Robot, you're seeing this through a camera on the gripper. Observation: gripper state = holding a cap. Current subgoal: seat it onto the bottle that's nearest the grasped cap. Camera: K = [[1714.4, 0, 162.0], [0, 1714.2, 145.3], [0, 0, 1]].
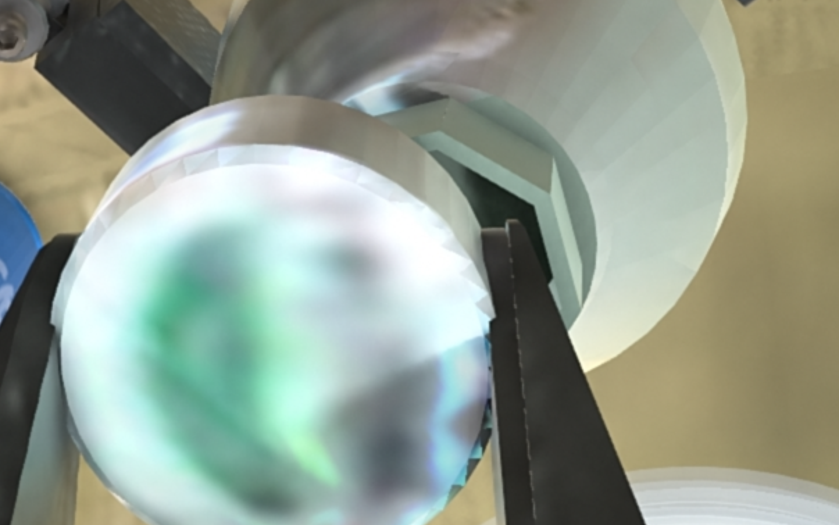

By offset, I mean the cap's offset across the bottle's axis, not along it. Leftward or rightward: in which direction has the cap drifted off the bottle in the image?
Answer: Leftward
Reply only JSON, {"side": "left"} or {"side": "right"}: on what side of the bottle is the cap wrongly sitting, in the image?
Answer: {"side": "left"}
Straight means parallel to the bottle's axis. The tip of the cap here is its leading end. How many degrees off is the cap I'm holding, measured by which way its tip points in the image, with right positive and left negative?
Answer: -6°
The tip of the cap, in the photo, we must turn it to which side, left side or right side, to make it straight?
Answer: right
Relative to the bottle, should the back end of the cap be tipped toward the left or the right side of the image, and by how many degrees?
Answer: Toward the left side, 6 degrees
